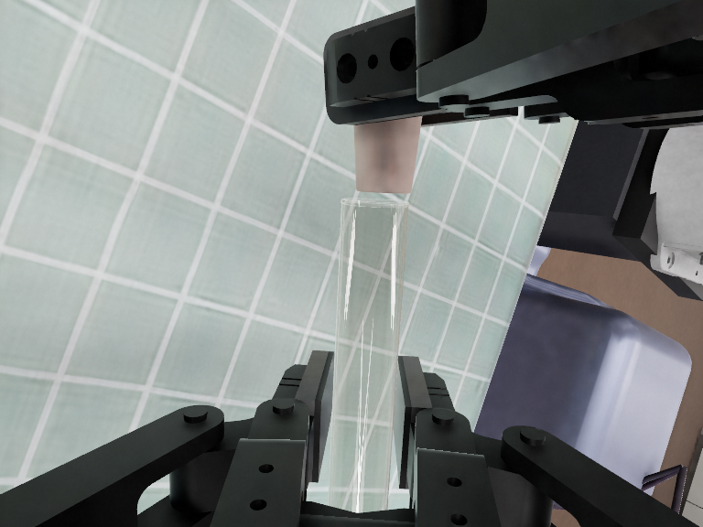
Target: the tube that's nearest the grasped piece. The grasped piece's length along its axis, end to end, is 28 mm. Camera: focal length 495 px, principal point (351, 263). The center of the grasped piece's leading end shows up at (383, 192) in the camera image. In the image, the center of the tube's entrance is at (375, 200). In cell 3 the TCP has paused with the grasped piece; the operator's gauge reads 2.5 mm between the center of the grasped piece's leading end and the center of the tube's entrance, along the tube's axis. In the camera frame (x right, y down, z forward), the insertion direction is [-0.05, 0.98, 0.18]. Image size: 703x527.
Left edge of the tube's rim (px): (345, 199)
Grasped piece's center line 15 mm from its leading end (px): (386, 137)
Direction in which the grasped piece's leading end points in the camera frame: [-0.04, 0.99, 0.17]
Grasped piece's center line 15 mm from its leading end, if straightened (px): (386, 137)
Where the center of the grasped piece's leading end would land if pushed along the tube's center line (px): (383, 201)
